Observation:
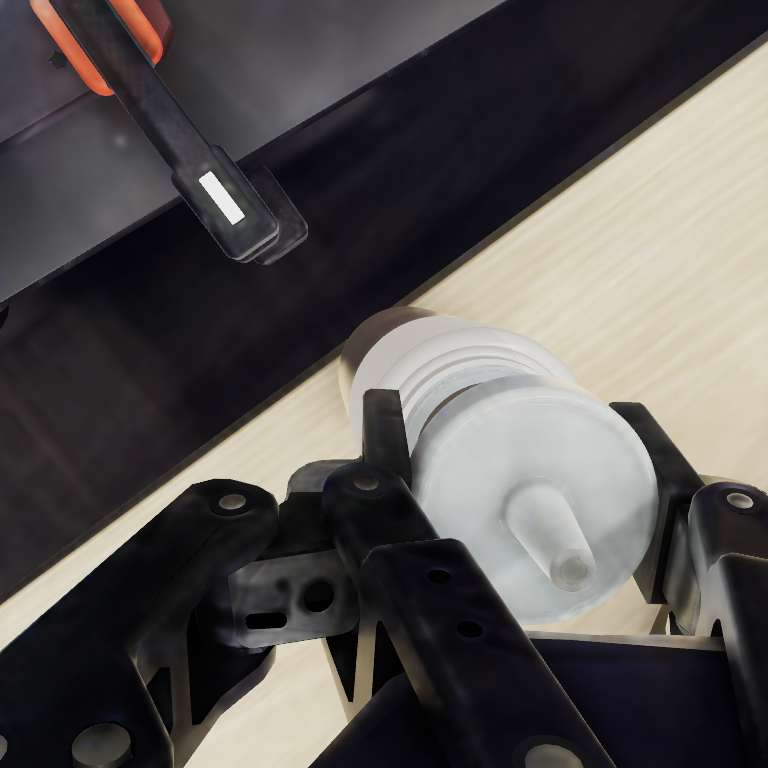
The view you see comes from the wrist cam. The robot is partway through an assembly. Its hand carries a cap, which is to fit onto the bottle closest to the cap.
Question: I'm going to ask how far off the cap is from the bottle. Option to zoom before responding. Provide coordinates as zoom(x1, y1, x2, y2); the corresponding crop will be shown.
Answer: zoom(320, 270, 740, 690)
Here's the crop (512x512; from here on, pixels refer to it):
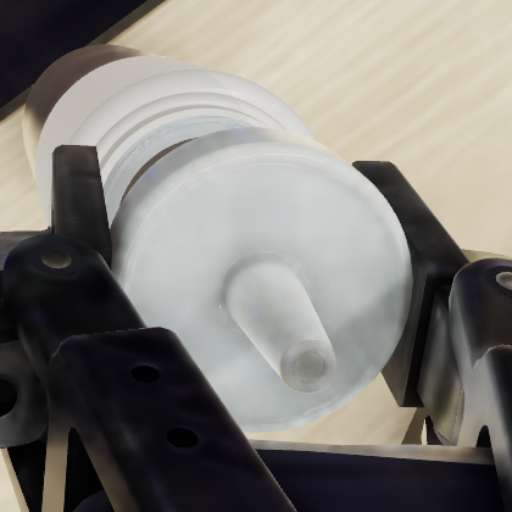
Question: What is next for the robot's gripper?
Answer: Swing the cap's rear end 2° right and 4° up in the image, pivoting on its leading end. Shift the cap 1.1 mm left and 1.2 mm up in the image. Then guide it straight on.
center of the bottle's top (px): (211, 232)
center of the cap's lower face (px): (246, 268)
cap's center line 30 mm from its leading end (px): (301, 352)
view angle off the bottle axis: 17°
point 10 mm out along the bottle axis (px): (225, 246)
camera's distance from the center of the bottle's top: 16.7 cm
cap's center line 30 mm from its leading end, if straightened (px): (312, 334)
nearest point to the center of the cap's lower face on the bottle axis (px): (239, 259)
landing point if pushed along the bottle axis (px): (218, 239)
